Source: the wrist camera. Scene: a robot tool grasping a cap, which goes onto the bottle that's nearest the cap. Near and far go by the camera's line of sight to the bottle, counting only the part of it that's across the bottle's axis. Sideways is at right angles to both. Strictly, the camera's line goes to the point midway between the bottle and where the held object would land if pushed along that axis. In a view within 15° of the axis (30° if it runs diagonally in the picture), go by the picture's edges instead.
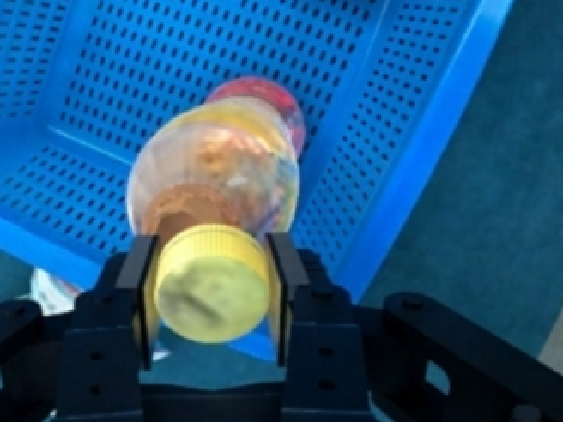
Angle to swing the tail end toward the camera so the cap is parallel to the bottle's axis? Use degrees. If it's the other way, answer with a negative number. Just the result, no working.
+6.2
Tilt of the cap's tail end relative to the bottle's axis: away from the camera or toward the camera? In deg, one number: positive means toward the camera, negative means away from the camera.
-6.2
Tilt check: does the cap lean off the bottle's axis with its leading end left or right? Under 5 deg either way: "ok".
Left
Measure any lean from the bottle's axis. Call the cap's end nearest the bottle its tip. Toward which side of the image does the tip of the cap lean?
Left
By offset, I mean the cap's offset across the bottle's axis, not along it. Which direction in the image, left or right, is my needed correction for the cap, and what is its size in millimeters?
Left, 10.8 mm
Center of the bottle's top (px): [182, 246]
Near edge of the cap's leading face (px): [235, 227]
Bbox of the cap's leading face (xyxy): [157, 223, 267, 313]
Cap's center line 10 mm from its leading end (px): [213, 293]
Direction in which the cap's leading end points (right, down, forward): [-0.01, -0.50, 0.86]
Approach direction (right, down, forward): [0.16, -0.34, 0.93]
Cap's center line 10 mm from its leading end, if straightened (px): [207, 287]
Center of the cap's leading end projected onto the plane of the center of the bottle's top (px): [219, 253]
